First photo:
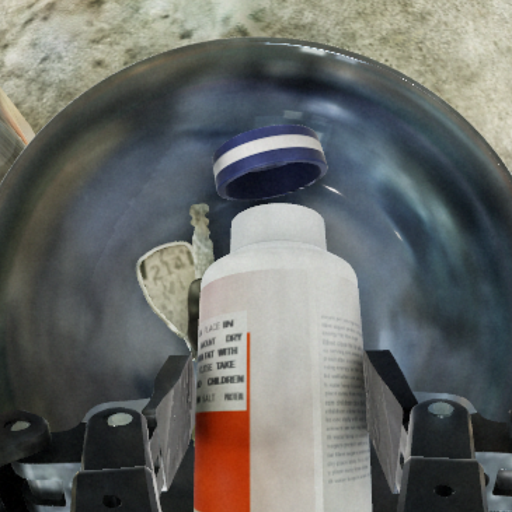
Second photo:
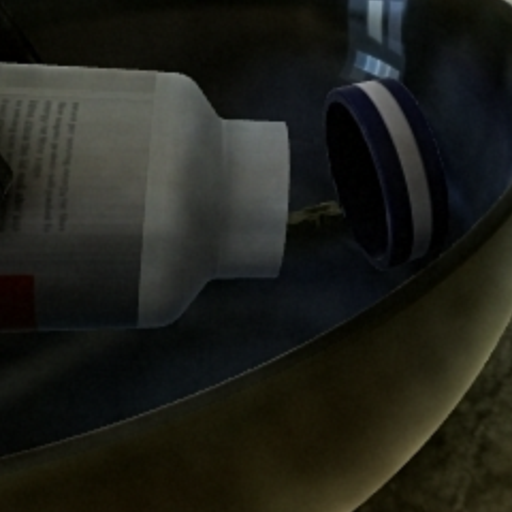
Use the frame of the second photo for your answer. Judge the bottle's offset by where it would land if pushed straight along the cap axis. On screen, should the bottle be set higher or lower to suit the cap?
lower
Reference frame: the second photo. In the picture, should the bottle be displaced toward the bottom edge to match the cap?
Yes
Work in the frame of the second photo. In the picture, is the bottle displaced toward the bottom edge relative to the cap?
No
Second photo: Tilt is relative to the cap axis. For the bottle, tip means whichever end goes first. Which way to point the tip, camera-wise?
Away from the camera.
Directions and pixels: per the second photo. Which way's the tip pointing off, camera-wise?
Toward the camera.
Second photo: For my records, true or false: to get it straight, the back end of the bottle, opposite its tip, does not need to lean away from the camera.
True
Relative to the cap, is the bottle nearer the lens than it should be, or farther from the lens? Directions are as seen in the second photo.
Farther
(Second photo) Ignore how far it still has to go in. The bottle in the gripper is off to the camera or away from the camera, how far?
Away from the camera, 1.5 mm.
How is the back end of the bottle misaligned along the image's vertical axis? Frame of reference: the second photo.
Tilted up
